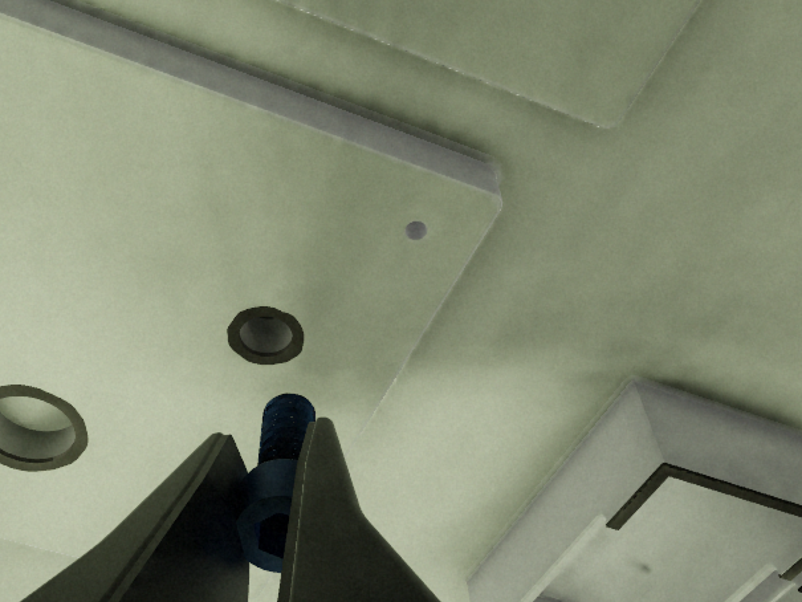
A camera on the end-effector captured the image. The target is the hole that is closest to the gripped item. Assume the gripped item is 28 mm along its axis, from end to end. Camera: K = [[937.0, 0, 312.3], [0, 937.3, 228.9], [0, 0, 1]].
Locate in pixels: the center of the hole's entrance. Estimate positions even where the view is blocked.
(265, 336)
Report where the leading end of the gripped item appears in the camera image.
(289, 413)
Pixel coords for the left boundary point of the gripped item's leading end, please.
(262, 411)
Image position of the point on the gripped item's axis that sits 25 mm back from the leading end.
(282, 519)
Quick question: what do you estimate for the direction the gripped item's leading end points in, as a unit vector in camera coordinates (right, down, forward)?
[0.01, -0.38, 0.92]
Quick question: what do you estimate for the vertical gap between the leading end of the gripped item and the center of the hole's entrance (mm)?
12.2 mm
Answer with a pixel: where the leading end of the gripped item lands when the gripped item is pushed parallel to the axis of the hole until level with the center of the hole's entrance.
(291, 360)
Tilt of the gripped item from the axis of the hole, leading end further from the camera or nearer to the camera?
further
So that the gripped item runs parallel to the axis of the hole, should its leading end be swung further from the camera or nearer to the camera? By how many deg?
nearer, 12°
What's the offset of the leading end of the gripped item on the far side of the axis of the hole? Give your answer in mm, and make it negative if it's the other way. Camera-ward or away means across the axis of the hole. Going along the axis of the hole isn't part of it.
+5.0
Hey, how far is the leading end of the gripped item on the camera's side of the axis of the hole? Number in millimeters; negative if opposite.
-5.0
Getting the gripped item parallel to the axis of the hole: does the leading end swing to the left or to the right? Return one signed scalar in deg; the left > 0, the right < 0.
+1
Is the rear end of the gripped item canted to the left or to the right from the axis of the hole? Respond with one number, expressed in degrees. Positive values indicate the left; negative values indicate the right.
+1
